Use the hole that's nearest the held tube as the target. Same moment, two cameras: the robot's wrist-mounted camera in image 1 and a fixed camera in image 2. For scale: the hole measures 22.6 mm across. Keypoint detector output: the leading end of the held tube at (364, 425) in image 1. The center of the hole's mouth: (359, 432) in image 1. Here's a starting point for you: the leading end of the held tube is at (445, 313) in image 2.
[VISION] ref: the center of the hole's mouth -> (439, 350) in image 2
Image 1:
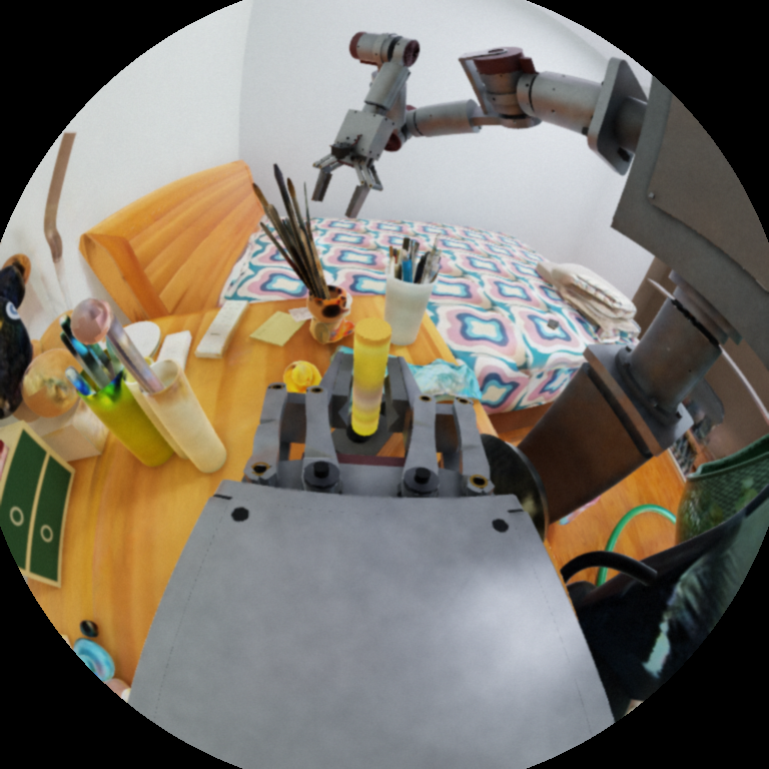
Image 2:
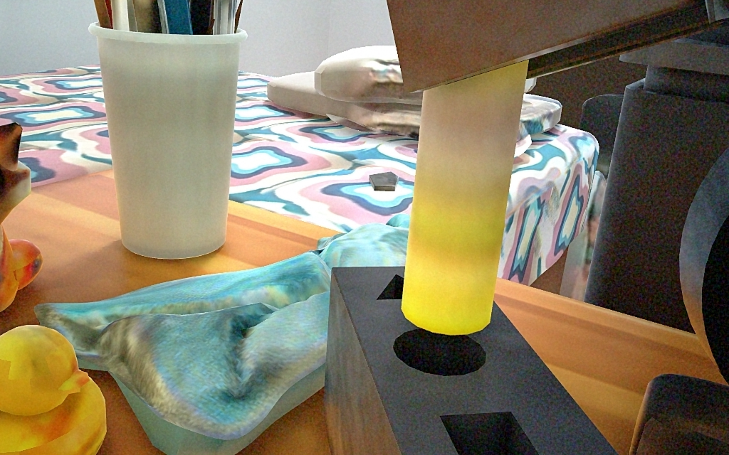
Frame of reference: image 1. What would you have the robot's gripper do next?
Move the held tube 4.1 mm left and 2.9 mm toward the camera. Then guide it straight in.
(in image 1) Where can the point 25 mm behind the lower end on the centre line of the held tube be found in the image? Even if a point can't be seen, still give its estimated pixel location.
(366, 407)
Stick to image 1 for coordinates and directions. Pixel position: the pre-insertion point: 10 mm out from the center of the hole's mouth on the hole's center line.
(359, 425)
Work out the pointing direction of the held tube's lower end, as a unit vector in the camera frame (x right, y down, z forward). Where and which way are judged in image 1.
[-0.10, 0.66, 0.74]
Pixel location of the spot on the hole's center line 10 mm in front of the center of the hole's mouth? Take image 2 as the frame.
(444, 314)
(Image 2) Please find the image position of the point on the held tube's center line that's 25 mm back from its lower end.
(457, 219)
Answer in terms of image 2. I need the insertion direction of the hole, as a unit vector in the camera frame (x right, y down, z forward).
[-0.07, 0.94, 0.34]
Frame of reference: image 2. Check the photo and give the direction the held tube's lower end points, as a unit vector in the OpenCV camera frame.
[-0.07, 0.93, 0.37]
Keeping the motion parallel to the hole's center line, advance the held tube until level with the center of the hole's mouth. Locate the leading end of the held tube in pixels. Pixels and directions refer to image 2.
(442, 340)
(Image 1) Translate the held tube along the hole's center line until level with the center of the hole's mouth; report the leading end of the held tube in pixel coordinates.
(364, 430)
